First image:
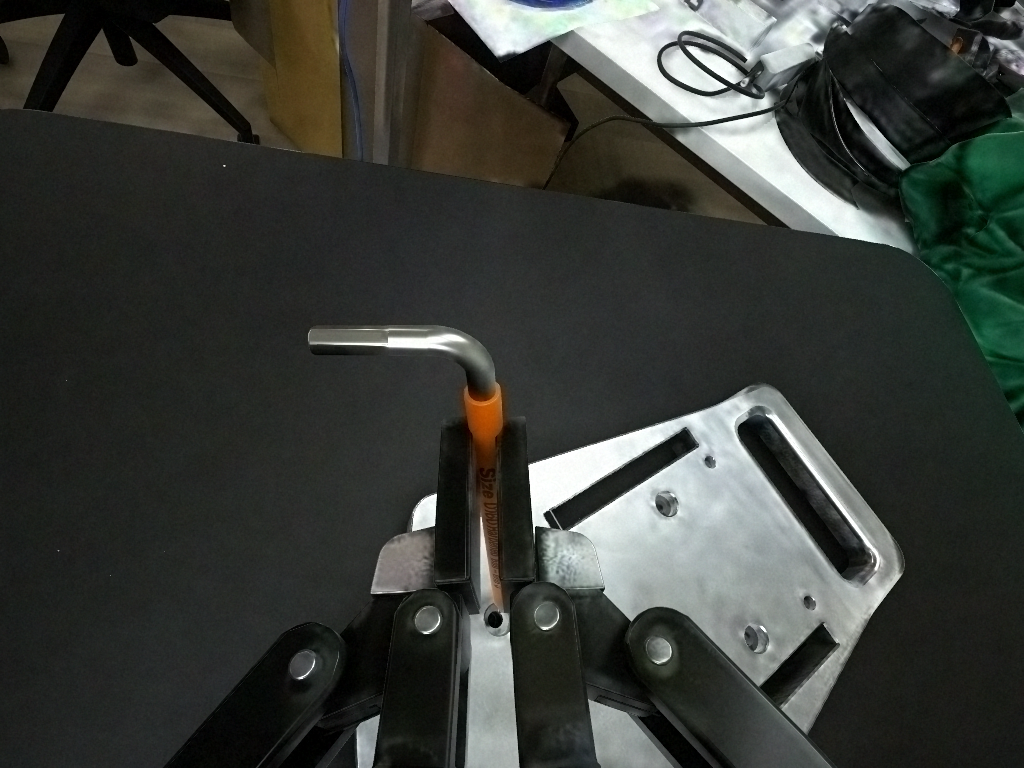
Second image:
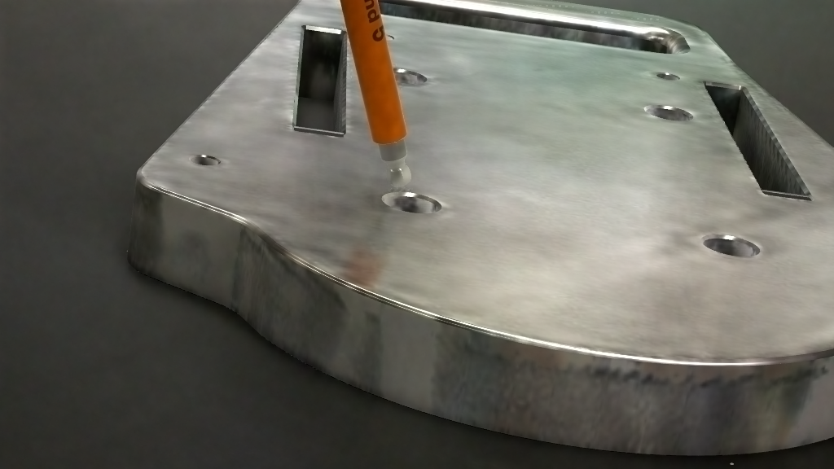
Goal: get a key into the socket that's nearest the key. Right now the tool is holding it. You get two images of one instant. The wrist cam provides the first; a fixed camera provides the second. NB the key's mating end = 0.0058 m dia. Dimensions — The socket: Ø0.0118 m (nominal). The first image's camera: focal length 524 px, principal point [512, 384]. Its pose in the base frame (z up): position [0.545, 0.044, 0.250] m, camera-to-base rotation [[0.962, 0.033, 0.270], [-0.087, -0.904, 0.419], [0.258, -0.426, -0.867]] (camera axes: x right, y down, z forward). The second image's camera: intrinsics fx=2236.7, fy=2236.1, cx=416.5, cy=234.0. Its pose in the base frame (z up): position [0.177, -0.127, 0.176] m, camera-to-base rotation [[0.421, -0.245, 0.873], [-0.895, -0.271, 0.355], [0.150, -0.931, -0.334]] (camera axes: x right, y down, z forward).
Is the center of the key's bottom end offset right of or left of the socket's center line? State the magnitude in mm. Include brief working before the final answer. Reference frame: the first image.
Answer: Leading end at [503, 607], socket at [499, 619]
Gap along the axis ≈ 2.9 mm
Pushed straight in, it lands at [502, 608]
Its miss has a component of 3.1 px right
Scale that way ≈ 2.35 px/mm
Offset = 3.1 / 2.35 = 1.3 mm
Answer: 1.3 mm right
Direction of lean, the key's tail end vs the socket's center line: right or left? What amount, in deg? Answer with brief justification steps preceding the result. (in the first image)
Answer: Leading end at [503, 607]
50 mm back along its center line: [498, 560]
If it were straight, that would be at [541, 599]
The difference has a component of 39.2 px left
At about 2.89 px/mm, that's 39.2 / 2.89 = 13.6 mm
Its tail end leans asin(13.6 / 50) = 16° that way, so its leading end points right
Answer: 16 degrees left
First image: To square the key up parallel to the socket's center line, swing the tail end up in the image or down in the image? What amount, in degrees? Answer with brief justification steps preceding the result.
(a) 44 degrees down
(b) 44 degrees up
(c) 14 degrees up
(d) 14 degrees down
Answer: Leading end at [503, 607]
50 mm back along its center line: [498, 560]
If it were straight, that would be at [541, 599]
The difference has a component of 38.2 px up in the image
At about 3.19 px/mm, that's 38.2 / 3.19 = 12.0 mm
Its tail end leans asin(12.0 / 50) = 14° that way, so its leading end points down in the image
Answer: d
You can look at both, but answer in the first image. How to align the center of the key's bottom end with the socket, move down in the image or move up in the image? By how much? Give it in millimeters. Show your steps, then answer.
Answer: Leading end at [503, 607], socket at [499, 619]
Gap along the axis ≈ 2.9 mm
Pushed straight in, it lands at [502, 608]
Its miss has a component of 10.9 px up in the image
Scale that way ≈ 2.63 px/mm
Offset = 10.9 / 2.63 = 4.1 mm
Answer: 4.1 mm down
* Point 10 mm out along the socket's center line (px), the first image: [505, 618]
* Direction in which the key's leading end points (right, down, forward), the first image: [0.02, 0.64, 0.77]
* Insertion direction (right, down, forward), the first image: [-0.26, 0.43, 0.87]
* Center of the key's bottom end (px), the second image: [400, 183]
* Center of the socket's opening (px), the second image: [411, 202]
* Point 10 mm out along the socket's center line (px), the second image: [418, 159]
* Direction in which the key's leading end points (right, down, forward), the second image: [0.20, 0.88, 0.44]
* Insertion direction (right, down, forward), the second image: [-0.15, 0.93, 0.33]
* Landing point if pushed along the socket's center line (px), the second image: [398, 196]
